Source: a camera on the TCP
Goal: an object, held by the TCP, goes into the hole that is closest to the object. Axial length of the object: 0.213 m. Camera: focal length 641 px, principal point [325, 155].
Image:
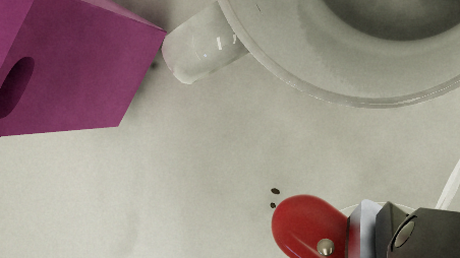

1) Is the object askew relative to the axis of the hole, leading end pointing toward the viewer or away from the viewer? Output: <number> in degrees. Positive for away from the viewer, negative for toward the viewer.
2
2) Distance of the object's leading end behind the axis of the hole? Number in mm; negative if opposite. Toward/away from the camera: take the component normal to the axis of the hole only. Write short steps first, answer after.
Leading end at [276, 206], hole at [13, 88]
Gap along the axis ≈ 77.1 mm
Pushed straight in, it lands at [32, 68]
Its miss has a component of 5.0 px away from the viewer
Scale that way ≈ 1.8 px/mm
Offset = 5.0 / 1.8 = 2.8 mm
Final answer: 2.8
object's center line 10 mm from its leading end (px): [306, 228]
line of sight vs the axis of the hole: 64°
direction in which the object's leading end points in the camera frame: [-0.81, -0.58, 0.08]
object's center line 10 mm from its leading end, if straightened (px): [309, 224]
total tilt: 7°
